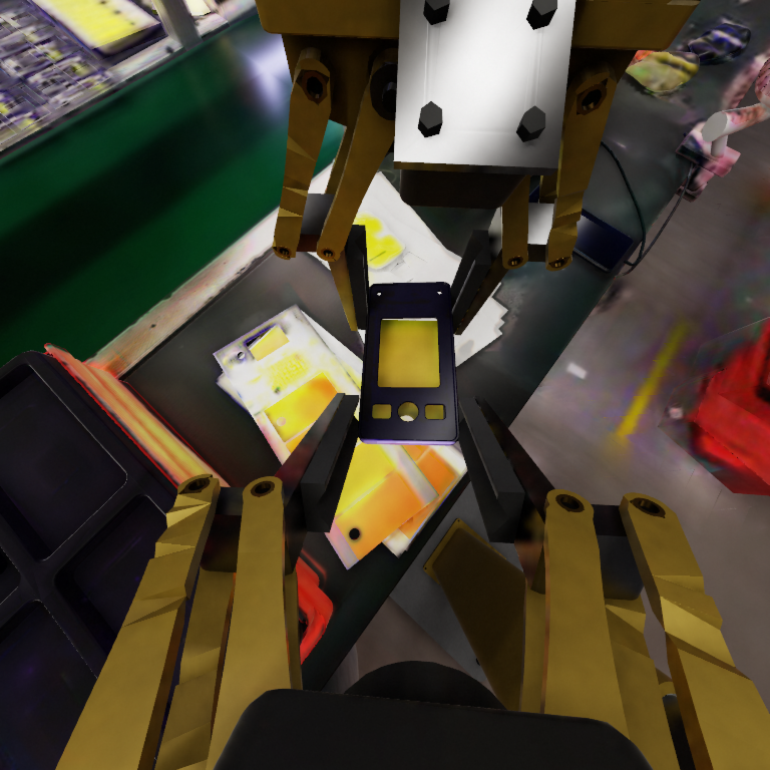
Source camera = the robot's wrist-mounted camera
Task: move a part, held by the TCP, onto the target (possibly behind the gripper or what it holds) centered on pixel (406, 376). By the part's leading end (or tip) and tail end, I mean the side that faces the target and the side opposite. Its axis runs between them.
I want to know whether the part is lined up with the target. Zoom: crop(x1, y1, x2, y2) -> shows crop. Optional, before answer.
crop(290, 230, 570, 510)
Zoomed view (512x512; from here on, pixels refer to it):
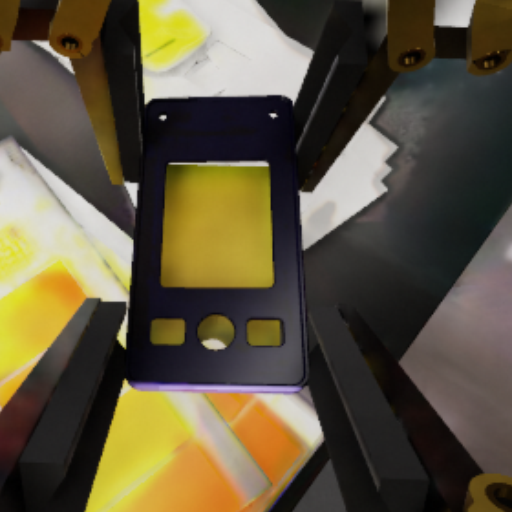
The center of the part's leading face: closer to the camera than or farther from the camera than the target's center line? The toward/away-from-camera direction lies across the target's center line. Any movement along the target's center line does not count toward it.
farther
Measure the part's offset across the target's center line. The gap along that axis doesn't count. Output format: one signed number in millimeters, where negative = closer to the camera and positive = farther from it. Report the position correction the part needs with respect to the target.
-8
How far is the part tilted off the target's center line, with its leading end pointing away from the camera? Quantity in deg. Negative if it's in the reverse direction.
-4
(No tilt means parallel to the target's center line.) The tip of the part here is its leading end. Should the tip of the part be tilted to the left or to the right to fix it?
The tip should be tilted to the left.
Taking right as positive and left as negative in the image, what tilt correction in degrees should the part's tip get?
-6°
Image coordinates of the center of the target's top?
x=213, y=268
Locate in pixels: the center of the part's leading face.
x=216, y=233
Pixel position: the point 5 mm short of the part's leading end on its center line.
x=216, y=226
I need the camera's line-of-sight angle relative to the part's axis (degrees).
28°
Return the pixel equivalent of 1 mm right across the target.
2.9
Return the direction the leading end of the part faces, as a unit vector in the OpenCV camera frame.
[0.07, 0.38, 0.92]
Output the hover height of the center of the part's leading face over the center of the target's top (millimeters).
12 mm
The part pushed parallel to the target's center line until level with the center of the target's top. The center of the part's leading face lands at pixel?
x=213, y=246
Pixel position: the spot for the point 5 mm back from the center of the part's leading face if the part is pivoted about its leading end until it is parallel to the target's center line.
x=218, y=227
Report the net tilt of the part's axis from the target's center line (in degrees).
7°
